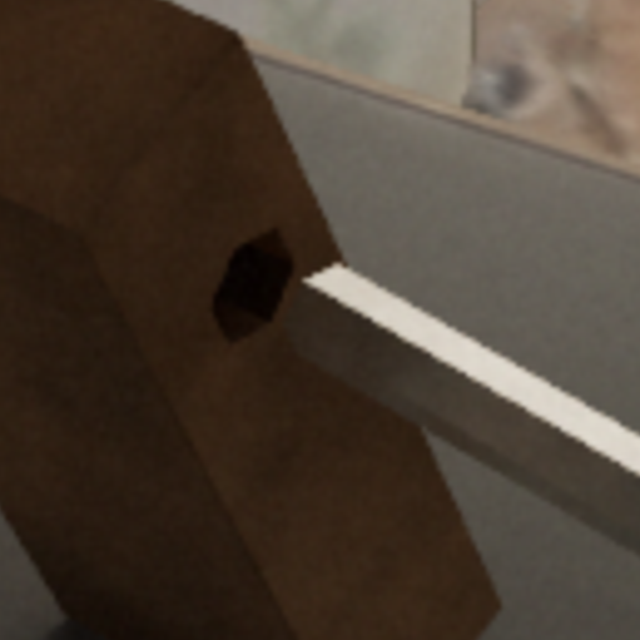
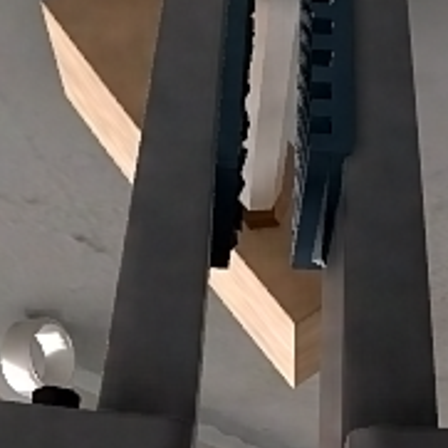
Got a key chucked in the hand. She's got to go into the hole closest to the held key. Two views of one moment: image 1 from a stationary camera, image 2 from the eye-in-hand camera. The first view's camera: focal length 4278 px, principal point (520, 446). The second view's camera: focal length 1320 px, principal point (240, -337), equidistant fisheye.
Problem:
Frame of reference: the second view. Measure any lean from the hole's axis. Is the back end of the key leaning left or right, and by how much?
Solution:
Right, 4°

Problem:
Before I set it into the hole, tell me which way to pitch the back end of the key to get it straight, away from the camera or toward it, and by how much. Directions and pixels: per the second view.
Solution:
Toward the camera by 3°

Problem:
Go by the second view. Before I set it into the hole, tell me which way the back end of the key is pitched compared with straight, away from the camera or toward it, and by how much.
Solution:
Away from the camera by 3°
